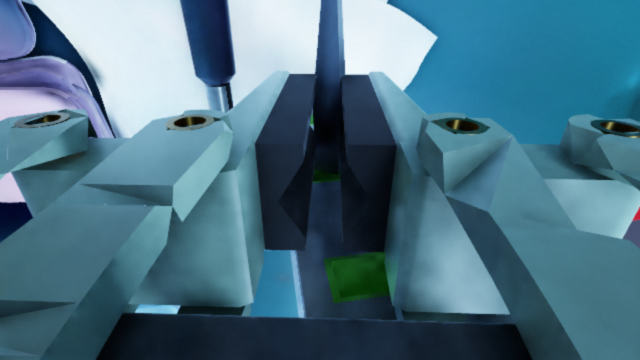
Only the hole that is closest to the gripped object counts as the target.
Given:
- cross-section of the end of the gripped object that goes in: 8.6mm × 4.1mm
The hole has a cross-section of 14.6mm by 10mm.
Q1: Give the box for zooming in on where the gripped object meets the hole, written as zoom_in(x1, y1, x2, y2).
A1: zoom_in(260, 70, 410, 220)
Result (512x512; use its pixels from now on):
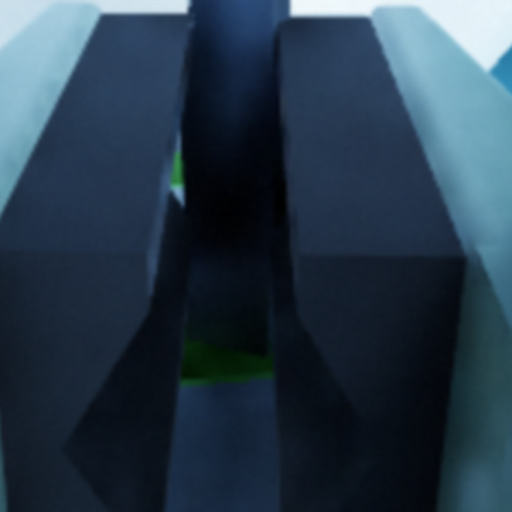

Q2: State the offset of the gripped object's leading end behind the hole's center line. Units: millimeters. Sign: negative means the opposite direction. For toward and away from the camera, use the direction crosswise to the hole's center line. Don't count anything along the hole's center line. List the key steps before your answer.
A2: Leading end at (236, 341), hole at (242, 345)
Gap along the axis ≈ 0.7 mm
Pushed straight in, it lands at (236, 347)
Its miss has a component of 2.2 px toward the viewer
Scale that way ≈ 5.5 px/mm
Offset = 2.2 / 5.5 = 0.4 mm
=> -0.4

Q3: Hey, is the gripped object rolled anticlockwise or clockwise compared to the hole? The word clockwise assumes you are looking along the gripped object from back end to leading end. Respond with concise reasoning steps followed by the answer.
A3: Across its leading end, its midline runs from (197, 332) to (276, 350)
Matched to the hole, that would run from (193, 344) to (279, 338)
So it's rolled about 37° clockwise
=> clockwise

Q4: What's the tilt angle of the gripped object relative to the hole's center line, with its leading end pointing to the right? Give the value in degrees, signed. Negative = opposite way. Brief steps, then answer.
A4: Leading end at (236, 341)
20 mm back along its center line: (239, 128)
If it were straight, that would be at (238, 135)
The difference has a component of 1.0 px to the right
At about 11.89 px/mm, that's 1.0 / 11.89 = 0.1 mm
Its back end leans asin(0.1 / 20) = 0° that way
=> 0

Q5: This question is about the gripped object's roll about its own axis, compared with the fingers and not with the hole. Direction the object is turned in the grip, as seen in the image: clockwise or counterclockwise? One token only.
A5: clockwise

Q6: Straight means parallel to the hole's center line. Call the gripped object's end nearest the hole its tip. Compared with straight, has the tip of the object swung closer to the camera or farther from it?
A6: closer

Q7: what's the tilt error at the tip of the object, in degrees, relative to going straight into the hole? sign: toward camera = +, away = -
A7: +5°

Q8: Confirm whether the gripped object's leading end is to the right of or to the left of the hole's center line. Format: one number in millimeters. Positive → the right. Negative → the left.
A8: -0.5

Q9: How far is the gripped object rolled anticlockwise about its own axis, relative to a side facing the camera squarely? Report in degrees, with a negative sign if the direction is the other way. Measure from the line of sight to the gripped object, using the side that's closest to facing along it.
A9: -27

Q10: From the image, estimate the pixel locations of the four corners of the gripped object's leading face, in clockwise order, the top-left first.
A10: (188, 340), (207, 324), (285, 342), (267, 358)

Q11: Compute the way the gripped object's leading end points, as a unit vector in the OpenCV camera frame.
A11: [0.00, 0.89, 0.46]

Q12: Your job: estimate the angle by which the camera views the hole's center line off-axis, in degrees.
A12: 59 degrees
